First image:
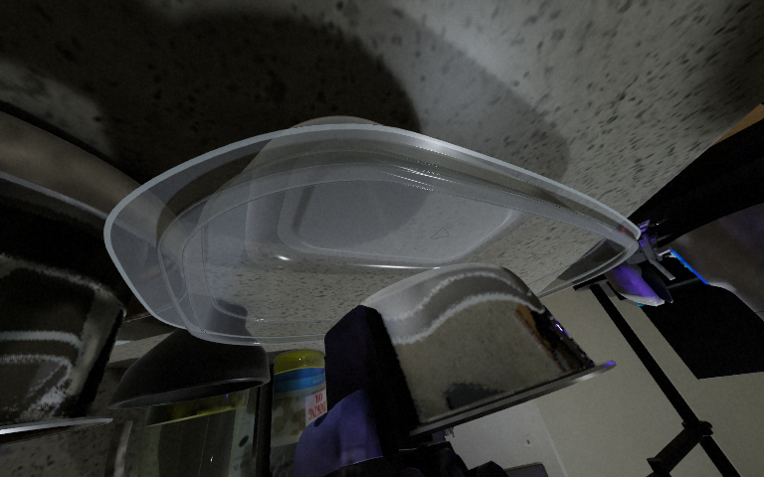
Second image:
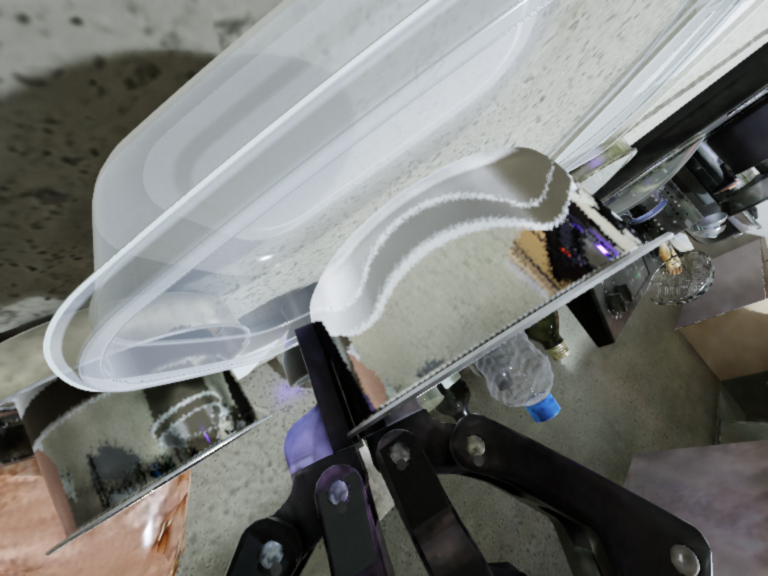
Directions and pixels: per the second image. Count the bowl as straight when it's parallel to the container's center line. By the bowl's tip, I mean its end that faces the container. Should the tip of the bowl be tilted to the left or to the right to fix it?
The tip should be tilted to the right.
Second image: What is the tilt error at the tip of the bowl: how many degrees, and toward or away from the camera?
9° away from the camera
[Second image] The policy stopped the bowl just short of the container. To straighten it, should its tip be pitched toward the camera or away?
Its tip should be pitched toward the camera.
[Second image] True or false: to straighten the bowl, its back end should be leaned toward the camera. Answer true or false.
false
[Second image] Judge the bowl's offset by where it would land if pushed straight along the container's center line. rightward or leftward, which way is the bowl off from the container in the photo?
leftward
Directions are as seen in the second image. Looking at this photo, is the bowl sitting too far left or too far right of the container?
It's sitting too far left.
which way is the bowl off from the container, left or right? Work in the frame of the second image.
left
